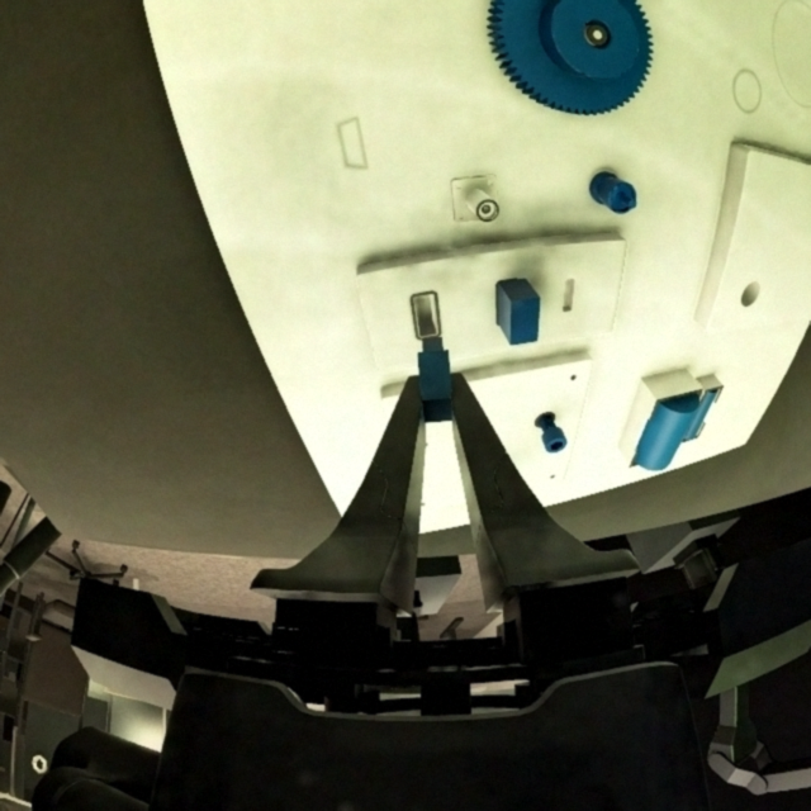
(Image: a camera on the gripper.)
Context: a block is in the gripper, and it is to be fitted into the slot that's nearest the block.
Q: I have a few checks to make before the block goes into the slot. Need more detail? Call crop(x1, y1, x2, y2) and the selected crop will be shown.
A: crop(340, 210, 540, 410)
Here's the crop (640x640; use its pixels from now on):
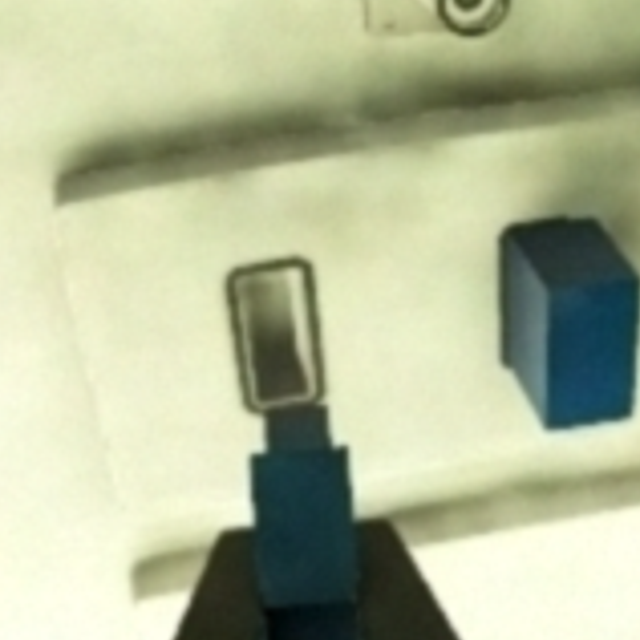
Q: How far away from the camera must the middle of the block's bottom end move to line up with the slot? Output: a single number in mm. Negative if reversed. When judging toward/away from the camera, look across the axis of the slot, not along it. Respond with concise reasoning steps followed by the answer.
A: Leading end at (303, 475), slot at (277, 339)
Gap along the axis ≈ 31.7 mm
Pushed straight in, it lands at (258, 326)
Its miss has a component of 17.9 px closer to the camera
Scale that way ≈ 6.51 px/mm
Offset = 17.9 / 6.51 = 2.7 mm
Final answer: 2.7
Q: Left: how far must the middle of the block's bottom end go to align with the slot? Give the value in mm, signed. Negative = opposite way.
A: -1.8
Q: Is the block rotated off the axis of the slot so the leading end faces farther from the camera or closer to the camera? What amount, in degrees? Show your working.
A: Leading end at (303, 475)
20 mm back along its center line: (311, 600)
If it were straight, that would be at (339, 599)
The difference has a component of 6.0 px closer to the camera
At about 7.3 px/mm, that's 6.0 / 7.3 = 0.8 mm
Its rear end leans asin(0.8 / 20) = 2° that way, so its leading end points farther from the camera
Final answer: Farther, 2°
